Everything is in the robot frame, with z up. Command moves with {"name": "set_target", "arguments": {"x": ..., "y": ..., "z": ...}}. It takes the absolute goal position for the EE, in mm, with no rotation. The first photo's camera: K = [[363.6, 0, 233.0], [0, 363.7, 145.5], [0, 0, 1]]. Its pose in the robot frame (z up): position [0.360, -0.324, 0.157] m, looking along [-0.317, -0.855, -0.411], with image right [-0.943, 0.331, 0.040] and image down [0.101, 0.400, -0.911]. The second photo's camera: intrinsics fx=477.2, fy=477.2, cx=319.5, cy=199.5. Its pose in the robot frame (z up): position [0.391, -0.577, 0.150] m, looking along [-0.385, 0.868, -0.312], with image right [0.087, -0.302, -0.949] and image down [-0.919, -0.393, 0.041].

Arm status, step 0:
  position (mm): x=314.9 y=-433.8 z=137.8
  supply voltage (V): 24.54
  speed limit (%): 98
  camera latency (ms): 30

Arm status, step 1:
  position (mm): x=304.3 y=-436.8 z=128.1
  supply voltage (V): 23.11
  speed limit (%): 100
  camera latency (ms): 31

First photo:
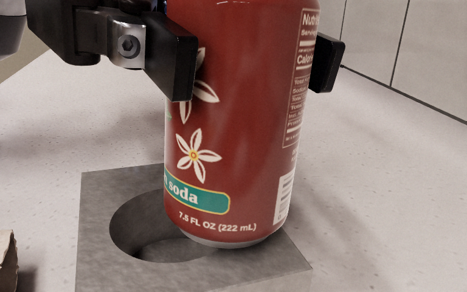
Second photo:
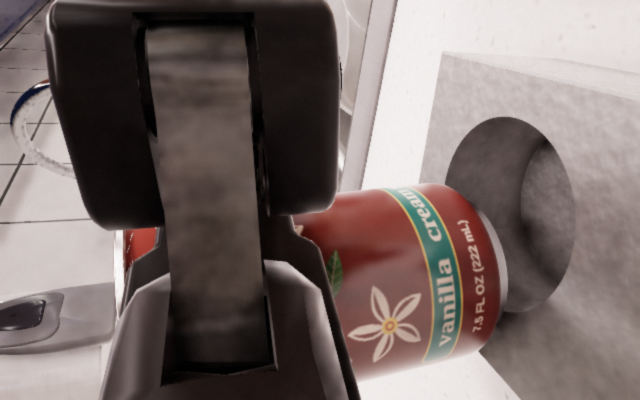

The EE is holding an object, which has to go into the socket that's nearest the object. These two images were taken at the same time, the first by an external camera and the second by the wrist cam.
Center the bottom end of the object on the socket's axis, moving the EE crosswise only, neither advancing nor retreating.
{"name": "set_target", "arguments": {"x": 326.8, "y": -445.2, "z": 128.1}}
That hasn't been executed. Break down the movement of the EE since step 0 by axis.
x=-10.6 y=-3.0 z=-9.7
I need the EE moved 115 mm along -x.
{"name": "set_target", "arguments": {"x": 189.3, "y": -436.8, "z": 128.1}}
